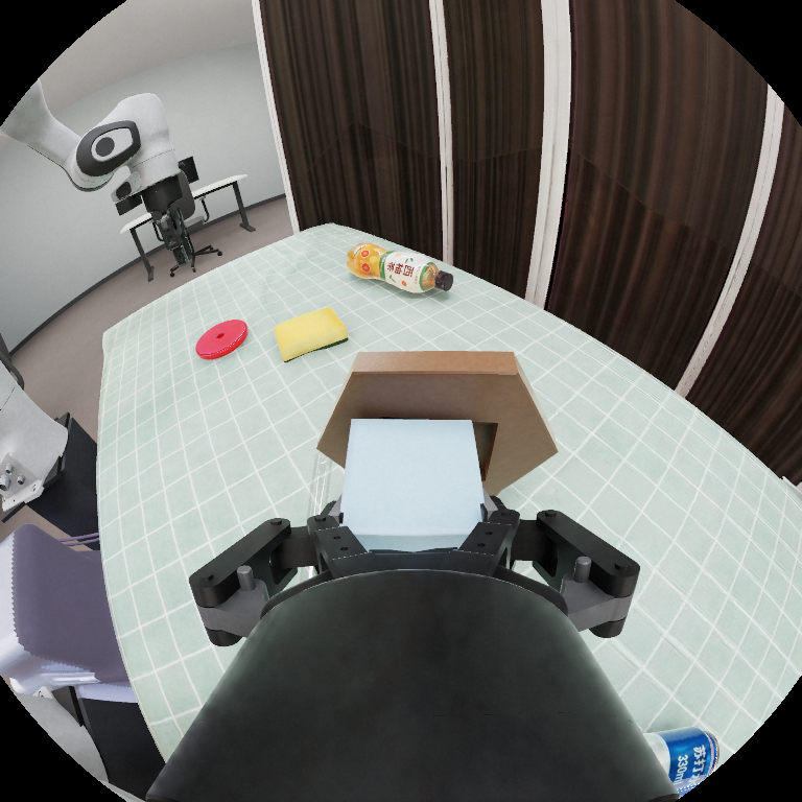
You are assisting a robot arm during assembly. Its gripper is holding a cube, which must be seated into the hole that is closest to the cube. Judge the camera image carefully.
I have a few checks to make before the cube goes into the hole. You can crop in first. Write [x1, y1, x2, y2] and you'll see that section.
[230, 330, 540, 640]
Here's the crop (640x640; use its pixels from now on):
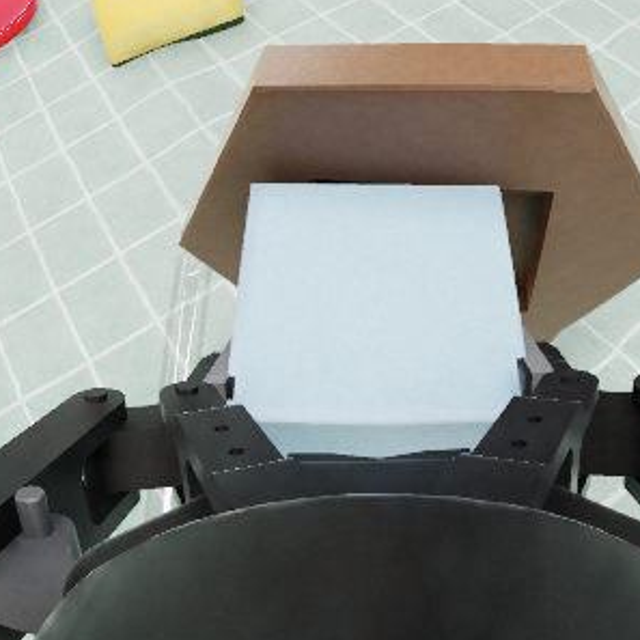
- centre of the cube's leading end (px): (374, 256)
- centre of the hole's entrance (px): (426, 254)
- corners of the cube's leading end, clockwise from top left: (238, 181), (501, 171), (481, 313), (278, 319)
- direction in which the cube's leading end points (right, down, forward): [0.01, -0.71, 0.71]
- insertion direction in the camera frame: [0.09, -0.74, 0.67]
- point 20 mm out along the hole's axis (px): (424, 311)
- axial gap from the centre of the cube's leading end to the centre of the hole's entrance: 4 mm
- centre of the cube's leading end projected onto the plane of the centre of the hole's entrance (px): (375, 245)
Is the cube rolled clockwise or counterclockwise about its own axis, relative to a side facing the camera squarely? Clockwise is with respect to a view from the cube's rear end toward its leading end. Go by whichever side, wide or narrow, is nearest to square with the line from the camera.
counterclockwise
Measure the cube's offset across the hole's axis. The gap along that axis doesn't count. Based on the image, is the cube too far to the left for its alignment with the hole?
Yes
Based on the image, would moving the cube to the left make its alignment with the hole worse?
Yes
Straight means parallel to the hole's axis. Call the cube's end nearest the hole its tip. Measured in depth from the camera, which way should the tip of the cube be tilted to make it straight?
Toward the camera
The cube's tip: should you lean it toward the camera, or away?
toward
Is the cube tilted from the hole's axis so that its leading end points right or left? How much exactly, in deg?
5 deg left
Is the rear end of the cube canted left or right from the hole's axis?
right
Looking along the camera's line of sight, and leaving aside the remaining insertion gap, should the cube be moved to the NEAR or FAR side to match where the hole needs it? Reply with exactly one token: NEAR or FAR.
FAR
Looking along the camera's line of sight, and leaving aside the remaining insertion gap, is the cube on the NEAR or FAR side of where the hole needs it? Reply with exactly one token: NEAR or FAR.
NEAR
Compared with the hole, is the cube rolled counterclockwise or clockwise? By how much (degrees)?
1 deg clockwise
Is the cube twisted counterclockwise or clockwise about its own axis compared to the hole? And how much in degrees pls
1 deg clockwise
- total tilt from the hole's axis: 5 deg
